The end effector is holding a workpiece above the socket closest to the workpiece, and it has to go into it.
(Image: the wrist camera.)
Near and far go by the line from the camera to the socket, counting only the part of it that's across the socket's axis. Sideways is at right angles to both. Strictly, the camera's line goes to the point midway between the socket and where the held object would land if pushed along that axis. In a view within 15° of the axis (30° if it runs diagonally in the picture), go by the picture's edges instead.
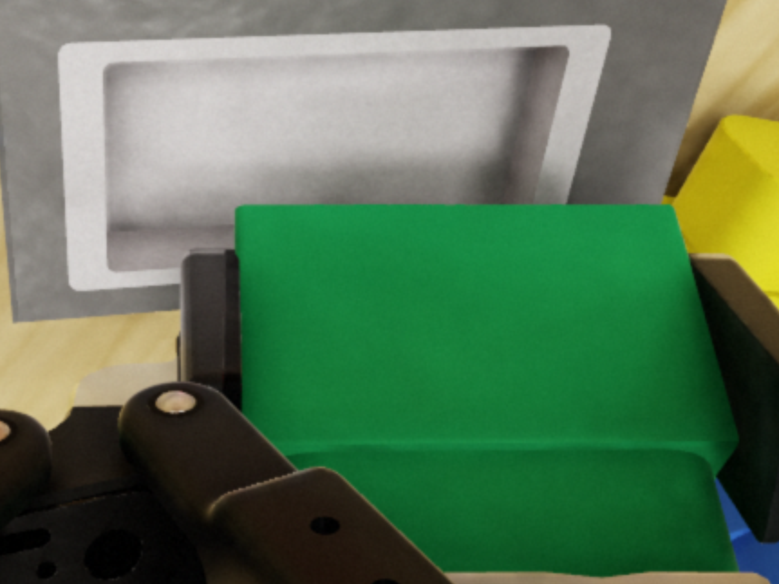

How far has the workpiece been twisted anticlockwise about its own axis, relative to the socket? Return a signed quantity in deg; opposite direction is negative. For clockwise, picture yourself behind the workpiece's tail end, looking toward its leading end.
3.7
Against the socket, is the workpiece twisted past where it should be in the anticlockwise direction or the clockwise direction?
anticlockwise
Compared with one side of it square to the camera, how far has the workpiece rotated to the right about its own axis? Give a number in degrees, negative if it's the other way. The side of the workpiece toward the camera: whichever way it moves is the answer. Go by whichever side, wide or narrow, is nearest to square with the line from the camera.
12.9
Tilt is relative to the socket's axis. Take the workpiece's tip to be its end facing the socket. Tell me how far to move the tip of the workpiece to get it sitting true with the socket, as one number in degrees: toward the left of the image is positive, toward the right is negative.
14.5°
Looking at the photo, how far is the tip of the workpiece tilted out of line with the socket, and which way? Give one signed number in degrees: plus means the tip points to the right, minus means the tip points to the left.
14.5°
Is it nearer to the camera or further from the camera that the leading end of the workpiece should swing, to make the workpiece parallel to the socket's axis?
Further
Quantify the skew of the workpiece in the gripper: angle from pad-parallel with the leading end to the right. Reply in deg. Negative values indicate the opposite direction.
-0.8
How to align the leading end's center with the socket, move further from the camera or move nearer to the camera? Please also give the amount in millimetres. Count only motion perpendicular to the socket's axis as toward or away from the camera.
18.6 mm nearer
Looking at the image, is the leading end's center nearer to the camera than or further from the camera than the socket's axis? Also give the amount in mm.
18.6 mm further
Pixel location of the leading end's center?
[441, 268]
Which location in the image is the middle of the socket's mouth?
[333, 161]
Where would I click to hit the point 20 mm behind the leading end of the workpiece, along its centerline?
[456, 383]
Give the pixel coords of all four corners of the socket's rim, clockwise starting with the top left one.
[102, 62], [571, 45], [523, 243], [107, 273]
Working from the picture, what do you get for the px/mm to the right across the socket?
6.7
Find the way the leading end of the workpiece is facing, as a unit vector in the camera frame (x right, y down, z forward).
[-0.02, -0.80, 0.60]
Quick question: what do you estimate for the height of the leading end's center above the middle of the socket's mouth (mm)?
11.1
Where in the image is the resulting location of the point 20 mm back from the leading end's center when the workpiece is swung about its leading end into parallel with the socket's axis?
[485, 358]
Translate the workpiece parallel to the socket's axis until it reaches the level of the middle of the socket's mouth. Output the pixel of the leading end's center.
[419, 225]
